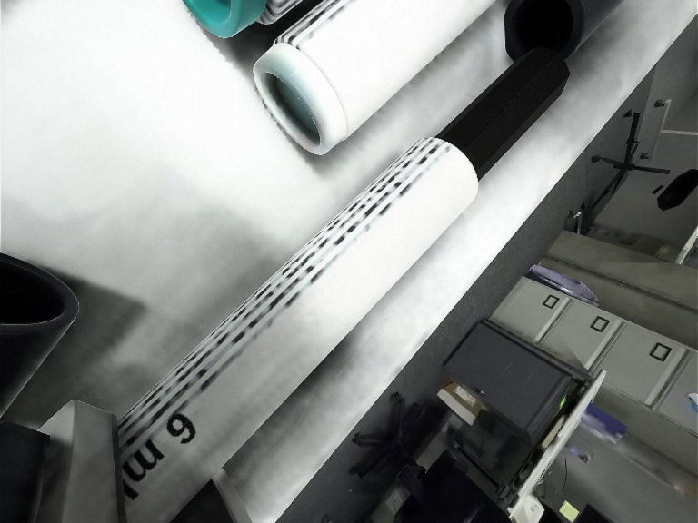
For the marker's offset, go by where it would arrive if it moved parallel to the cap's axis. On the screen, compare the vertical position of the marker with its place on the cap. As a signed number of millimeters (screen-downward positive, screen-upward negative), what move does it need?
-9 mm
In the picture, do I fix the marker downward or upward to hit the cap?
Fix it upward in the picture.
